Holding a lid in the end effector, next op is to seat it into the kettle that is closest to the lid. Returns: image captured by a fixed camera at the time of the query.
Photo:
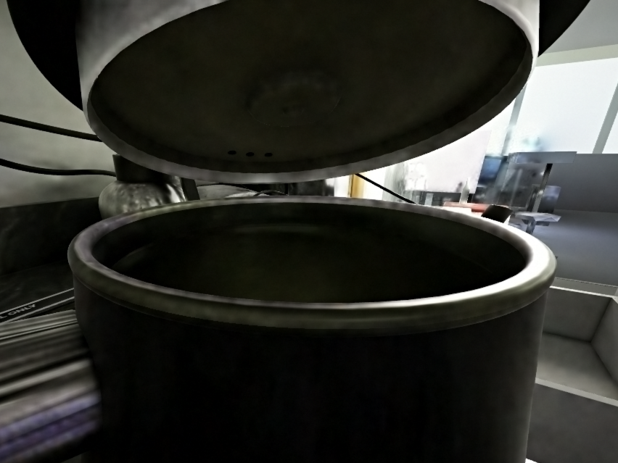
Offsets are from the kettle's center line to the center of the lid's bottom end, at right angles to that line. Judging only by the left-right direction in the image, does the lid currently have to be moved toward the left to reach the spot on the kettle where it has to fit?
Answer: No
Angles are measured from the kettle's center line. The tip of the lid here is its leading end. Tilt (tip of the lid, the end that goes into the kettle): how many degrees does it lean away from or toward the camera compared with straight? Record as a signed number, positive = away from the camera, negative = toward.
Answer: -17°
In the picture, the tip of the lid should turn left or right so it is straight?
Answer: left
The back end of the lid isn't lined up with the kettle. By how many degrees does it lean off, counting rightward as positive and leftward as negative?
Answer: -5°
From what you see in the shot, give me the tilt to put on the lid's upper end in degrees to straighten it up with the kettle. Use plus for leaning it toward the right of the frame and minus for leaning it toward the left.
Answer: 5°
